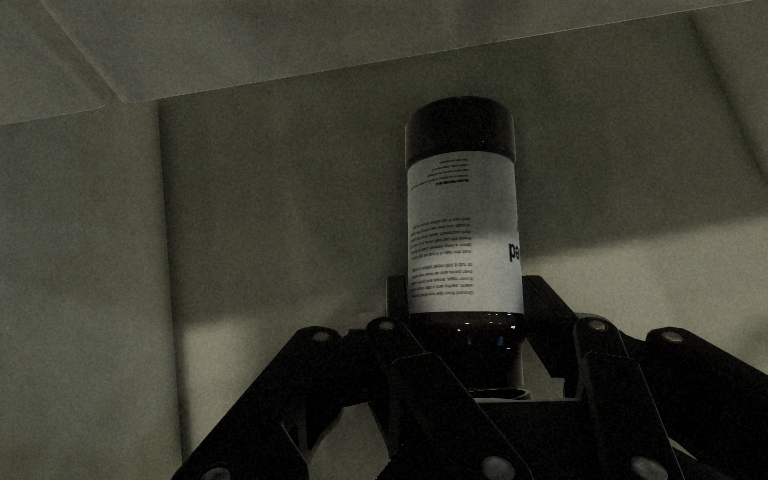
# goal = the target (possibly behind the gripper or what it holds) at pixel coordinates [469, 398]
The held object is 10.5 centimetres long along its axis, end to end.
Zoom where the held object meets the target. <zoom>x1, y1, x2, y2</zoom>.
<zoom>320, 60, 720, 460</zoom>
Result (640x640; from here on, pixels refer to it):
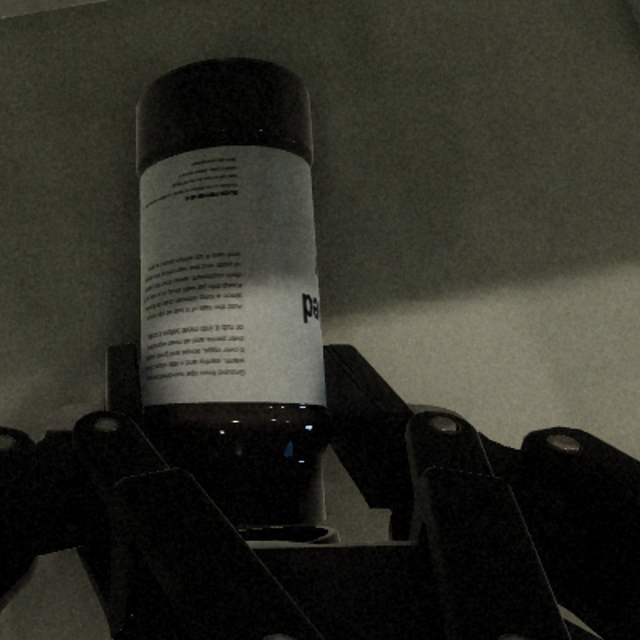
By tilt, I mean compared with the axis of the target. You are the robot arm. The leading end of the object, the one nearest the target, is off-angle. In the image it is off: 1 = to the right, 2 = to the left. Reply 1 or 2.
2
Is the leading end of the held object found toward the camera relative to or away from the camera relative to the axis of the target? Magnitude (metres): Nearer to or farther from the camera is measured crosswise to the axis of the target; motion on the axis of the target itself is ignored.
Can't tell exactly from this view: somewhere between 0.0070 m toward and 0.0050 m away. A closer look or another angle would help.
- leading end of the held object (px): (235, 516)
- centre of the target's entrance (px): (238, 541)
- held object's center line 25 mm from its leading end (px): (231, 405)
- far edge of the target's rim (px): (237, 531)
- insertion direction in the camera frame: [0.14, 0.96, -0.25]
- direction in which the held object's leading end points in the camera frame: [-0.01, 0.97, -0.23]
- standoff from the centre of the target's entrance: 0.0057 m
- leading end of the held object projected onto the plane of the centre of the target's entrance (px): (240, 542)
